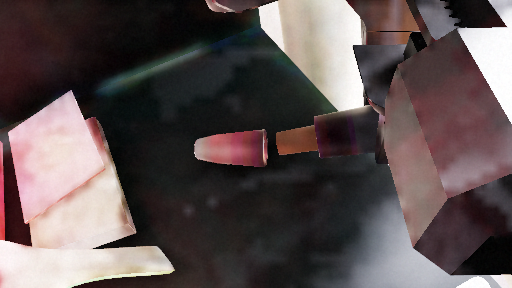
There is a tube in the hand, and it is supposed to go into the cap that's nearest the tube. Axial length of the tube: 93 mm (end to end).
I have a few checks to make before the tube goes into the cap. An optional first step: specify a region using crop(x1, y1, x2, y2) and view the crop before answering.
crop(240, 70, 380, 210)
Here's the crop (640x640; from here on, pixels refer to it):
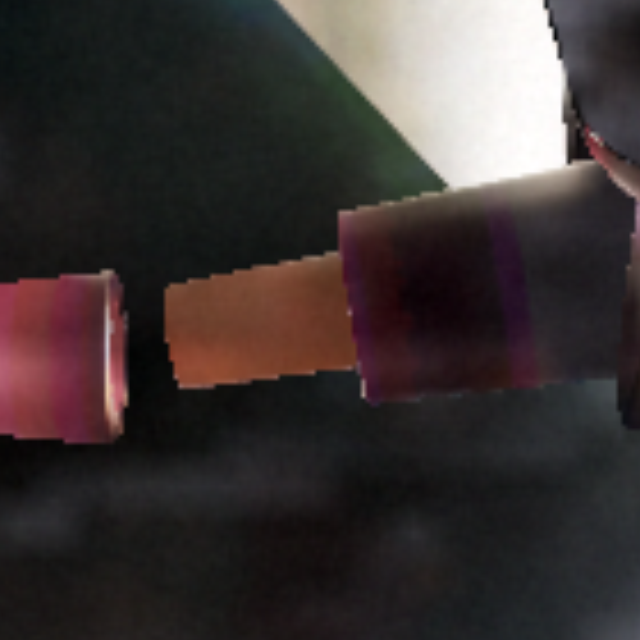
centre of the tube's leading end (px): (171, 337)
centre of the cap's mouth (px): (116, 357)
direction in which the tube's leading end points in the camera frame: [-0.97, 0.16, 0.17]
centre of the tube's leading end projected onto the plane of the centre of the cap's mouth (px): (114, 337)
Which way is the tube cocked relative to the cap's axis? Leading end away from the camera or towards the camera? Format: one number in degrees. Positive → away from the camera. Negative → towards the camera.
1
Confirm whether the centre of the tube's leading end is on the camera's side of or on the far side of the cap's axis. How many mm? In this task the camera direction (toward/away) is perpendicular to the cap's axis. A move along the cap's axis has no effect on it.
Hard to tell from this view: somewhere between 10.0 mm to the camera's side and 6.0 mm to the far side. I'd look again from closer, or from another side.
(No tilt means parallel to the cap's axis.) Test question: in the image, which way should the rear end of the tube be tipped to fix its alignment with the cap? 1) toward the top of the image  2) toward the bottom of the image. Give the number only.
2
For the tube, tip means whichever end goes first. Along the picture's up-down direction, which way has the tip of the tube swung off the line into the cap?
Downward
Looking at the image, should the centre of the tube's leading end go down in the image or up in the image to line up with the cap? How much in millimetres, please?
down, 2.1 mm
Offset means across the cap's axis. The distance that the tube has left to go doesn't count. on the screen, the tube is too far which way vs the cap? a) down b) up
b
